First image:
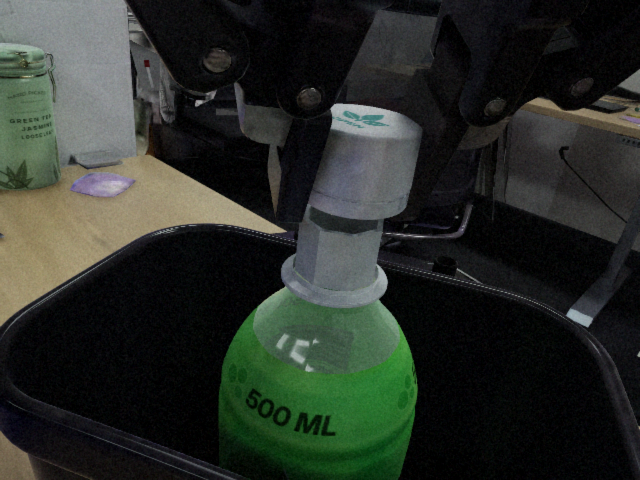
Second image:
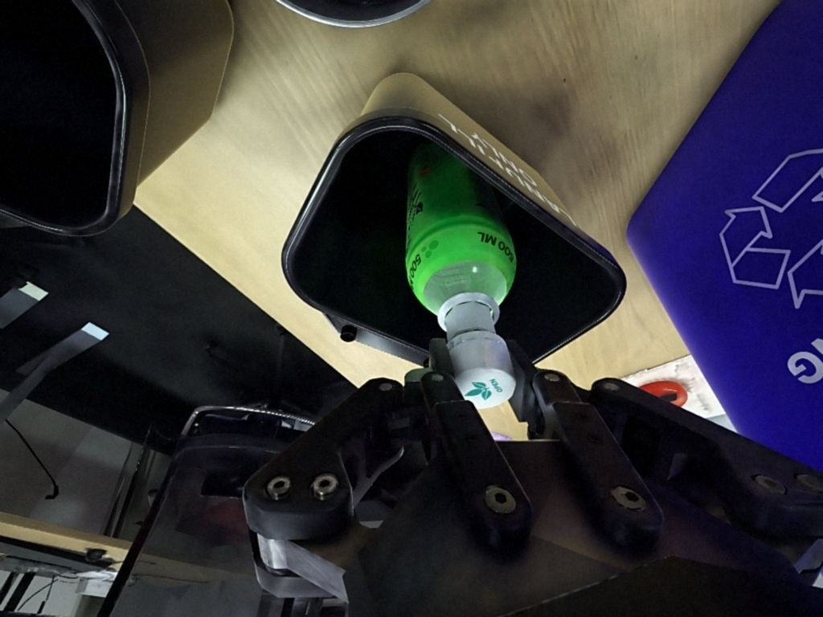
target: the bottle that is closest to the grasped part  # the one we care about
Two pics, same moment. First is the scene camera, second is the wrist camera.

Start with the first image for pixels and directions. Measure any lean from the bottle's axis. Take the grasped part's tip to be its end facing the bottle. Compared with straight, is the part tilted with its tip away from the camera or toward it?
It's tilted with its tip away from the camera.

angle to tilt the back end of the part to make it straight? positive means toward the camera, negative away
-2.2°

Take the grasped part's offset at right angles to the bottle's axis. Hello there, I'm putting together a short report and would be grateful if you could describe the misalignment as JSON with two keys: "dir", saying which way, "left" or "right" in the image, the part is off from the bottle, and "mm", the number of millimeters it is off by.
{"dir": "right", "mm": 1.7}

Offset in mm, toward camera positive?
2.4 mm

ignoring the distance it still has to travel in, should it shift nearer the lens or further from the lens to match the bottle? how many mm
further from the lens, 2.4 mm

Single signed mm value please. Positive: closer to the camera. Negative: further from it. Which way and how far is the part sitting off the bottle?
2.4
